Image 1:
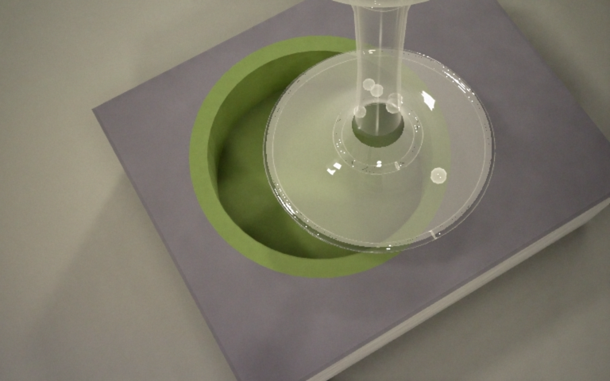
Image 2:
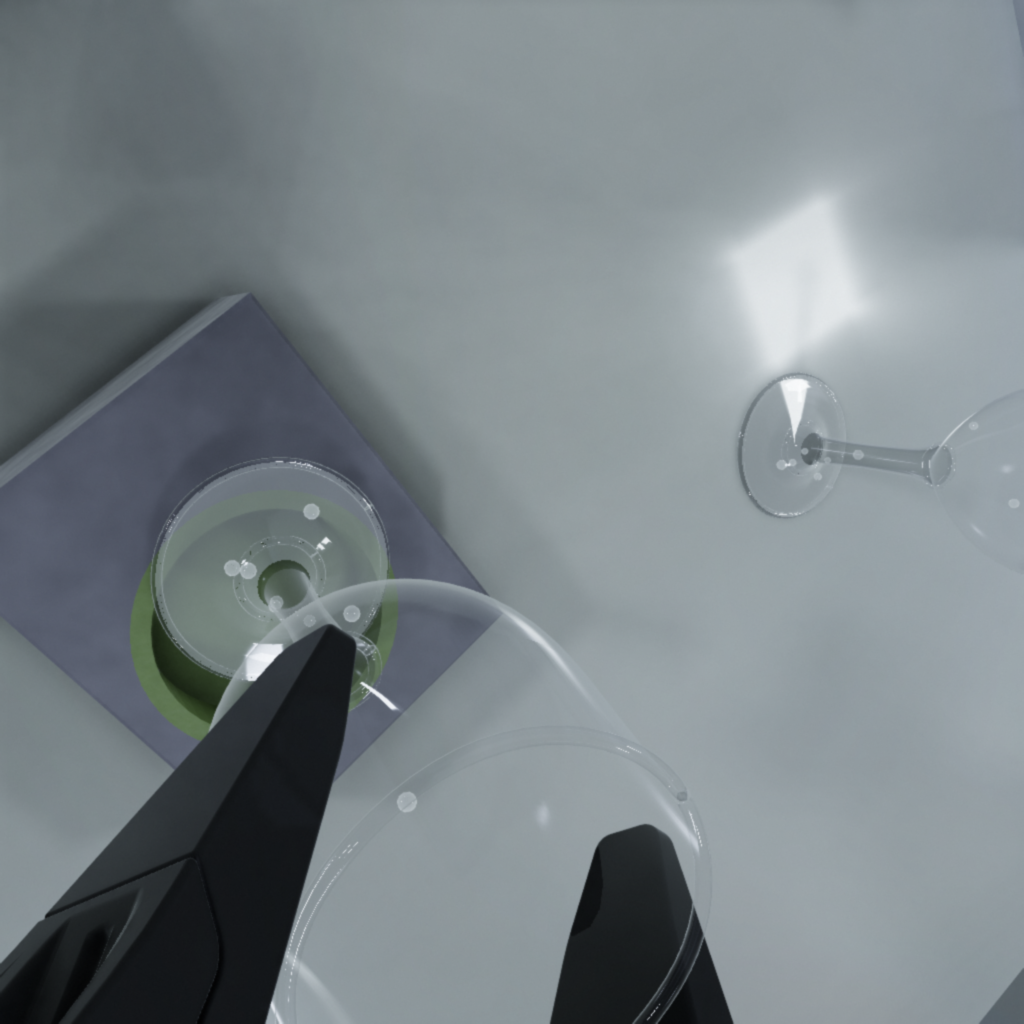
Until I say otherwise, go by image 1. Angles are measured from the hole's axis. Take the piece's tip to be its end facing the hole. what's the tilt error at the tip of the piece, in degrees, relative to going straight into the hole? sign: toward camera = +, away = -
+4°
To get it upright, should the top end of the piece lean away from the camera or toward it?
toward
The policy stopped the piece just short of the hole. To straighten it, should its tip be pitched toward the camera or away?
Its tip should be pitched away from the camera.
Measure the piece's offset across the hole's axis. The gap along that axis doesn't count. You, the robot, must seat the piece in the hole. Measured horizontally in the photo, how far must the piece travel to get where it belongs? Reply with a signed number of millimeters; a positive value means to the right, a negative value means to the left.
-14 mm
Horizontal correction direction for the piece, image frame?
left
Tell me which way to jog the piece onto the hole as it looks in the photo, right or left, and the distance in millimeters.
Left, 14 millimeters
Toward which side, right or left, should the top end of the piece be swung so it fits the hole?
right
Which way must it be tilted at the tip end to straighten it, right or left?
left
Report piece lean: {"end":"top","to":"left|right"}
{"end":"top","to":"left"}
